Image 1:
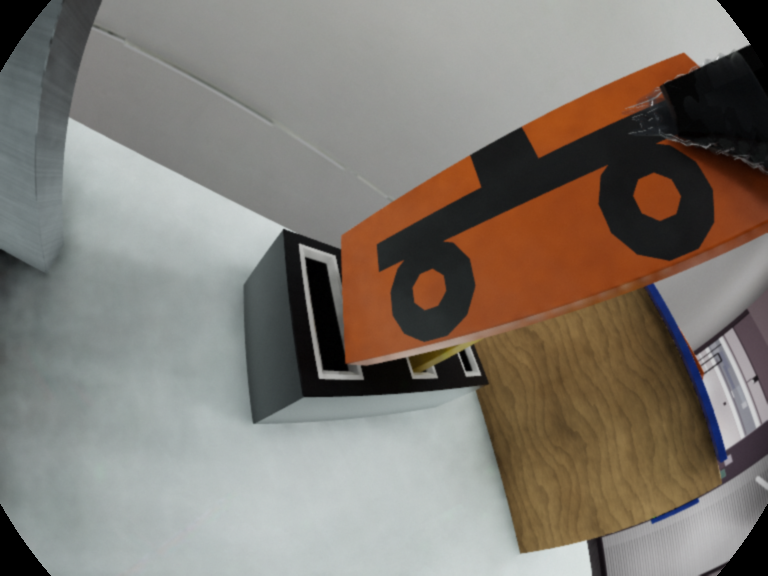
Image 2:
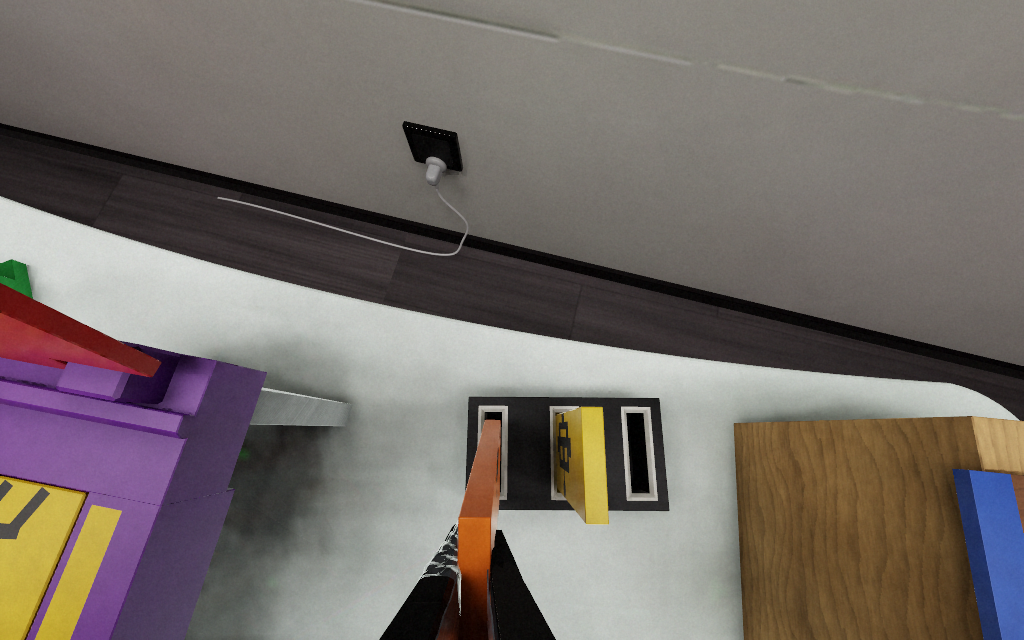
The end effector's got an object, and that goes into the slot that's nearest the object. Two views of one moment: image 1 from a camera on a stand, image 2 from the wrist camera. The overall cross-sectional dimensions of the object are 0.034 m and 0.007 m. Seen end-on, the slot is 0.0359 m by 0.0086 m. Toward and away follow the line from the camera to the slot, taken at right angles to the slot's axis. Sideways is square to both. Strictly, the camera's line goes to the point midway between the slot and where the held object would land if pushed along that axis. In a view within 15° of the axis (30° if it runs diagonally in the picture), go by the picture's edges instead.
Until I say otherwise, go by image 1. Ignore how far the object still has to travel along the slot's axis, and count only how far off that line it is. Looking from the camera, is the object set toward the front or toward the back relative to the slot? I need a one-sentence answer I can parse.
It is set toward the front.
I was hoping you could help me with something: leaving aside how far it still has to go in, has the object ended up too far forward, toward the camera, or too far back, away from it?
forward
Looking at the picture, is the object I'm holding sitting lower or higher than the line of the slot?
lower
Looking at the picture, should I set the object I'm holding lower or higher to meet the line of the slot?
higher
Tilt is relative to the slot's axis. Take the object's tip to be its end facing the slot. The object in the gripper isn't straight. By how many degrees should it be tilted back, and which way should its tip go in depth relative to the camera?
9°, tip toward the camera
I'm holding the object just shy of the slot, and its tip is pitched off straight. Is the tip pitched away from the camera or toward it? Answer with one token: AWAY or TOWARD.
AWAY
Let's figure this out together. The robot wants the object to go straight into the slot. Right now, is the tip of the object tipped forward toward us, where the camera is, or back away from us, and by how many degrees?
Back away from us, 9 degrees.
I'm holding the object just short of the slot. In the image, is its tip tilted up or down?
Up
